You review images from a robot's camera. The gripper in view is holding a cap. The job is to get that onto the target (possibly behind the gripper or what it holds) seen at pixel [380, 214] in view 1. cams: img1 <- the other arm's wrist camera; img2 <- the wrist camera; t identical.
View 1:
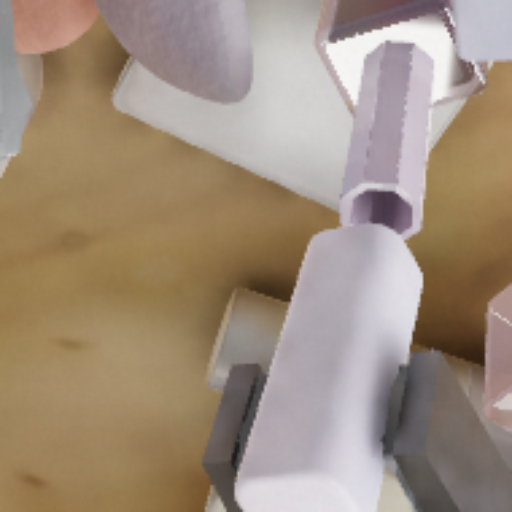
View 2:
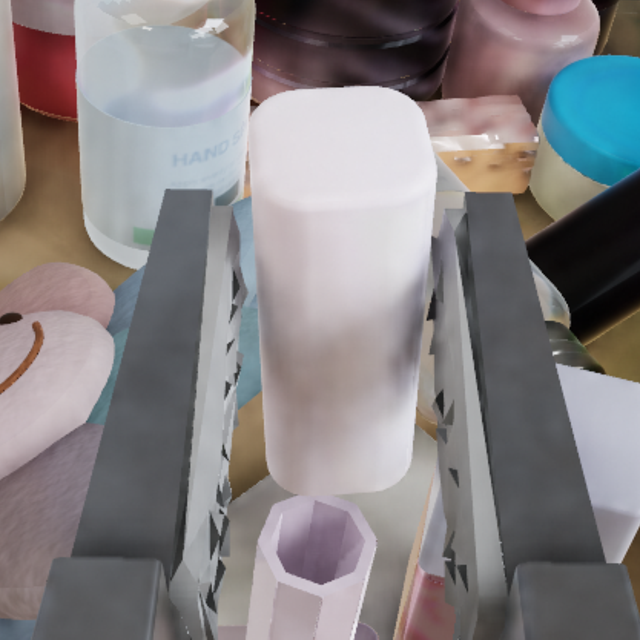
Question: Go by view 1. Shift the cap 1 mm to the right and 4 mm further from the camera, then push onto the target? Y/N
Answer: No. Swing the cap's tail end 5 degrees to the right and 3 degrees nearer to the camera, pivoting on its leading end. Then make that move, and guide it straight on.
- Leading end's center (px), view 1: (365, 262)
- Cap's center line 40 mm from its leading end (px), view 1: (306, 493)
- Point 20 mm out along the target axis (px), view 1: (368, 305)
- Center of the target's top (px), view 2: (318, 541)
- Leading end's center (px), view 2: (336, 434)
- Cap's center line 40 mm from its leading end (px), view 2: (340, 168)
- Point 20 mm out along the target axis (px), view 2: (336, 439)
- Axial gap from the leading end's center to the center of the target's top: 15 mm
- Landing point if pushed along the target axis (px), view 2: (322, 511)
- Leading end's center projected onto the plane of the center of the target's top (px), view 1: (375, 195)
